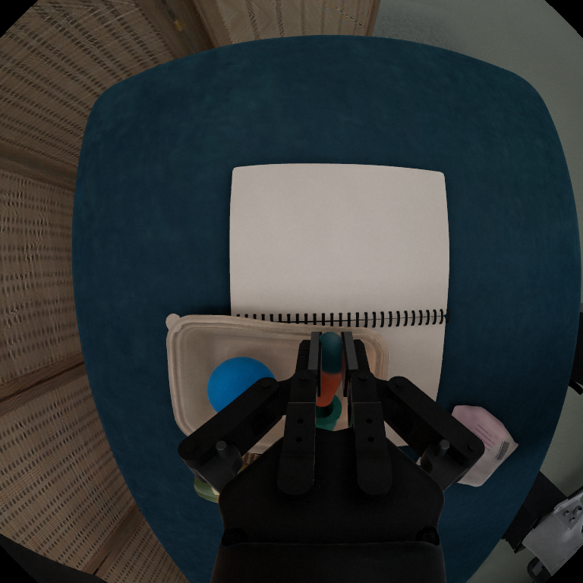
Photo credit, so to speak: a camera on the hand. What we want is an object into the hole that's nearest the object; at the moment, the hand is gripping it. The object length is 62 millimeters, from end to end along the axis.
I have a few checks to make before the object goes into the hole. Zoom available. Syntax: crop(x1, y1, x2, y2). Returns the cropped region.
crop(260, 330, 370, 440)
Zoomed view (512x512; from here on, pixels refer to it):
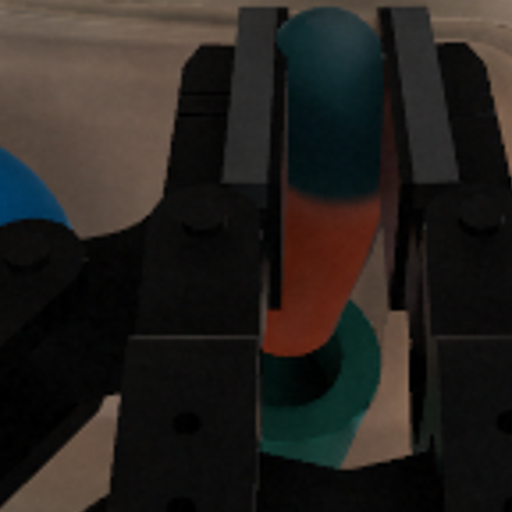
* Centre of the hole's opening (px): [280, 352]
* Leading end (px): [279, 308]
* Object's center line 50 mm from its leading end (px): [345, 90]
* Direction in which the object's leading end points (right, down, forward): [-0.10, 0.84, 0.53]
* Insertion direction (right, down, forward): [-0.07, 0.81, 0.58]
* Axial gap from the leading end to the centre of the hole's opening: 10.4 mm
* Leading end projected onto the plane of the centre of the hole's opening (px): [270, 341]
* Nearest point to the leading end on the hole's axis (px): [290, 320]
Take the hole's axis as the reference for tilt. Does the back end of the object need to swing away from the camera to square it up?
No
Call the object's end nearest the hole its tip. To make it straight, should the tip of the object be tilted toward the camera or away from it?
The tip should be tilted 4° away from the camera.
